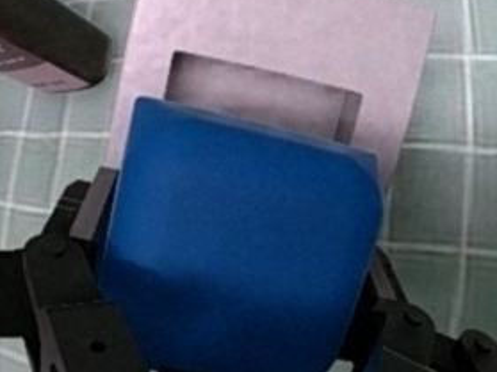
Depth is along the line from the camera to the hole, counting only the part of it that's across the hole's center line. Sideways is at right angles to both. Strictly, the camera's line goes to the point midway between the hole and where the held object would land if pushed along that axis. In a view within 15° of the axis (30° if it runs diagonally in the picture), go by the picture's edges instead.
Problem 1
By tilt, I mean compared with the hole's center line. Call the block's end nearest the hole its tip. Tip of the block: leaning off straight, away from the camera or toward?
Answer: Away
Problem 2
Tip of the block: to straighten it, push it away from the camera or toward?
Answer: Toward
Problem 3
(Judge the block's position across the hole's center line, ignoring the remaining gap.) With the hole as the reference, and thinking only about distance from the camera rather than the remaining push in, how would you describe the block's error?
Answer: Further from the camera than the target
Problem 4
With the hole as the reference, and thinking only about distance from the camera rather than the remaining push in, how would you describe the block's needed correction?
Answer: Closer to the camera
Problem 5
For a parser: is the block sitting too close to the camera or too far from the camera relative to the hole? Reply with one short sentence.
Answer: It is too far from the camera.
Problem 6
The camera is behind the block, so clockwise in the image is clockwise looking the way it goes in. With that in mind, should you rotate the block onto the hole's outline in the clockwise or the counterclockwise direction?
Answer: Rotate it in the counterclockwise direction.
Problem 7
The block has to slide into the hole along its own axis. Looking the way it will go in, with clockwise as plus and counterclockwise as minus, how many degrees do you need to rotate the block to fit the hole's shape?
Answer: -2°
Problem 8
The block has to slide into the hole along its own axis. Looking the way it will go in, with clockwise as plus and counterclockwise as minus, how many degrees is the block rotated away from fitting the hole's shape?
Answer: +2°
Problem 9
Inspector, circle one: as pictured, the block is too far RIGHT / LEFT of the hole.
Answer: Left
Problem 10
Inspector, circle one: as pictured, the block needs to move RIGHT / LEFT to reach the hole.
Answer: Right
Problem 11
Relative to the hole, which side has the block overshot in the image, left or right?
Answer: Left
